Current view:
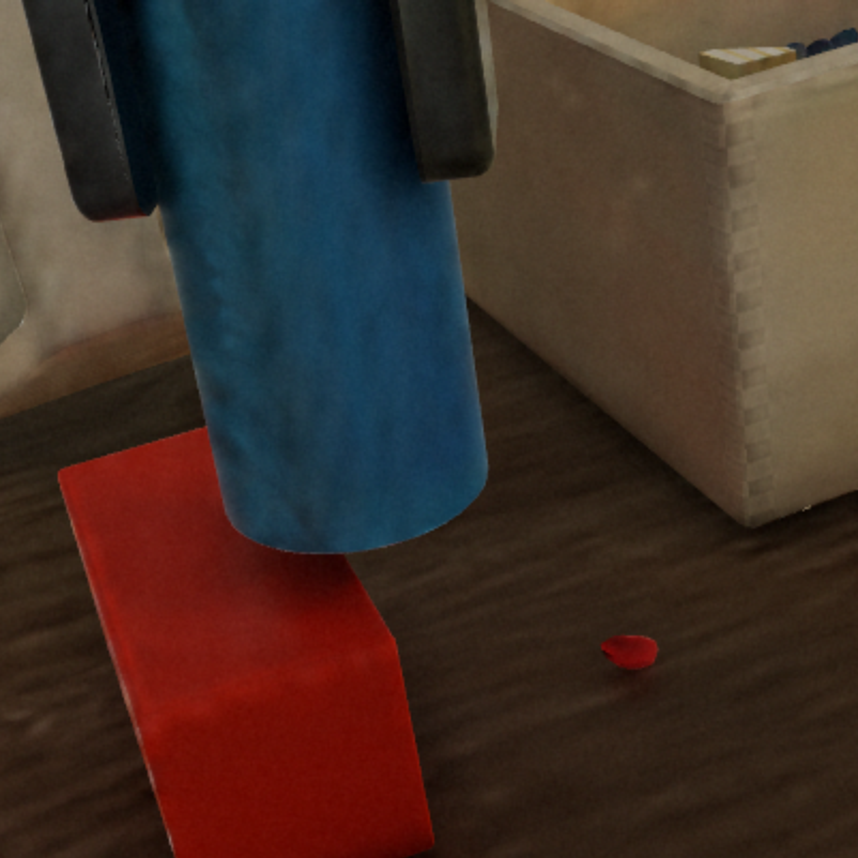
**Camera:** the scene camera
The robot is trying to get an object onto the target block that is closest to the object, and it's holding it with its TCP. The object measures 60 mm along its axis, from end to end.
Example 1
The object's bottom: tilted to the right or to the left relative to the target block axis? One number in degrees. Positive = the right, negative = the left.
-1

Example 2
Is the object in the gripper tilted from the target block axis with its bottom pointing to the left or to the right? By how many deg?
1 degree left

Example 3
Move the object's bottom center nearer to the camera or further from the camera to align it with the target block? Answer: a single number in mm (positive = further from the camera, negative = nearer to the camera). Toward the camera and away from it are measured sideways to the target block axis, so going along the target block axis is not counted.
6.5

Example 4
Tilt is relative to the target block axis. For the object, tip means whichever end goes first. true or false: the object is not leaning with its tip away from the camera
true

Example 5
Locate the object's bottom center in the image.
(356, 489)

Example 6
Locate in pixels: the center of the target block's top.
(206, 542)

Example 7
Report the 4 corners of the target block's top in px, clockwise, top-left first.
(53, 468), (260, 407), (398, 636), (135, 721)

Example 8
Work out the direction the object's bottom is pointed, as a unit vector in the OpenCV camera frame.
[0.17, 0.88, 0.44]

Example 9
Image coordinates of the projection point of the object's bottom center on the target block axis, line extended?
(194, 495)

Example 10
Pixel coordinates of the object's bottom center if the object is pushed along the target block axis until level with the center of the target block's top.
(365, 537)
